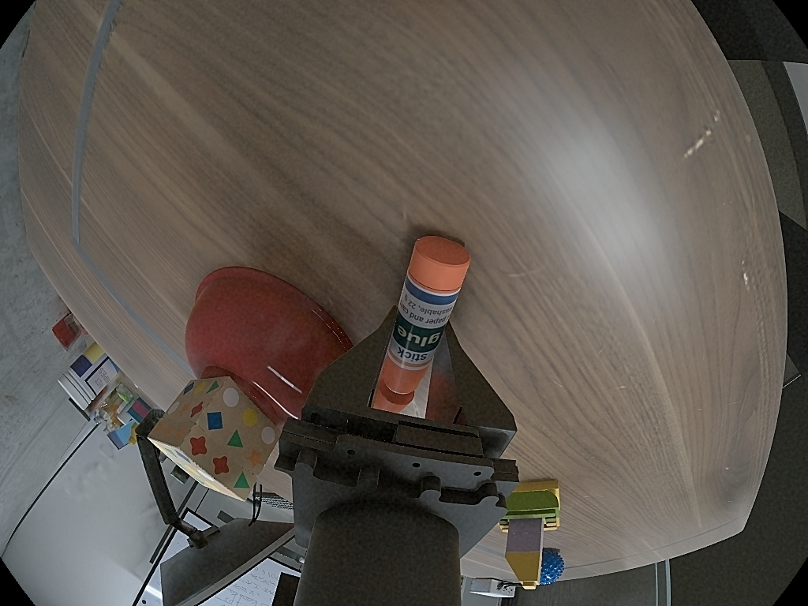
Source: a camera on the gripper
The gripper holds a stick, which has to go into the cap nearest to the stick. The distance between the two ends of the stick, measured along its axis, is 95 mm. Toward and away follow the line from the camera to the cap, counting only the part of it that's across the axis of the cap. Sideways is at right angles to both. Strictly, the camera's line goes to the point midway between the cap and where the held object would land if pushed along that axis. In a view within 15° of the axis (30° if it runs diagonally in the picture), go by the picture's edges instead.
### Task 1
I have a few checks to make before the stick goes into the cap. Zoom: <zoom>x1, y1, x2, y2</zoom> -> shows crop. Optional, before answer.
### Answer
<zoom>340, 270, 530, 460</zoom>
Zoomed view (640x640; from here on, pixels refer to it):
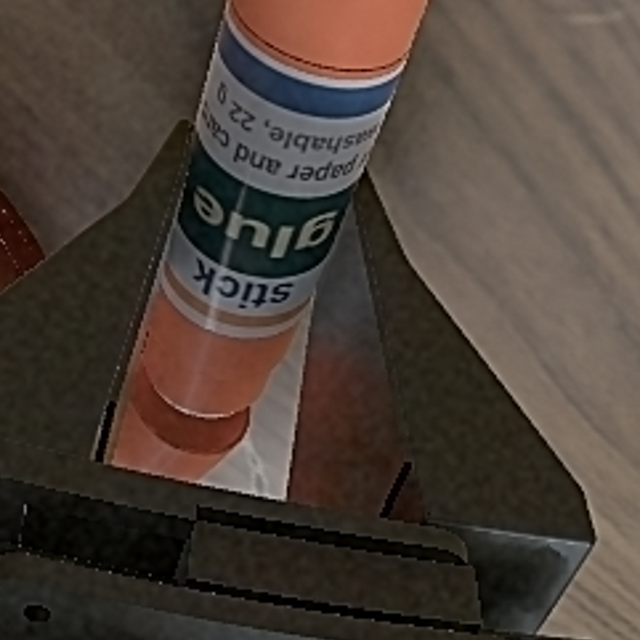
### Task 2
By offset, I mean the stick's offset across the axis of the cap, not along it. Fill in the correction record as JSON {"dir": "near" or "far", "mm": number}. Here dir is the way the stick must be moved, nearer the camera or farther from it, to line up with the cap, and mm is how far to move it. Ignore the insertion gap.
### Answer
{"dir": "near", "mm": 2}
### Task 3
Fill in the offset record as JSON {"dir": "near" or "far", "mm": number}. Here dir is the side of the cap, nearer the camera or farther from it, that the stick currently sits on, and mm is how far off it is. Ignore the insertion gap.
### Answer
{"dir": "far", "mm": 2}
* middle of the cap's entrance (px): [190, 394]
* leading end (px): [202, 374]
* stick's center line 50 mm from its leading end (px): [267, 180]
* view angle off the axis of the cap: 40.0 degrees
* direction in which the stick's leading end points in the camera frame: [-0.21, 0.76, 0.62]
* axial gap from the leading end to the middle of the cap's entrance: 5 mm
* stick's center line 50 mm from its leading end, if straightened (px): [345, 215]
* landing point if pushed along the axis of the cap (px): [191, 386]
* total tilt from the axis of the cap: 15.3 degrees
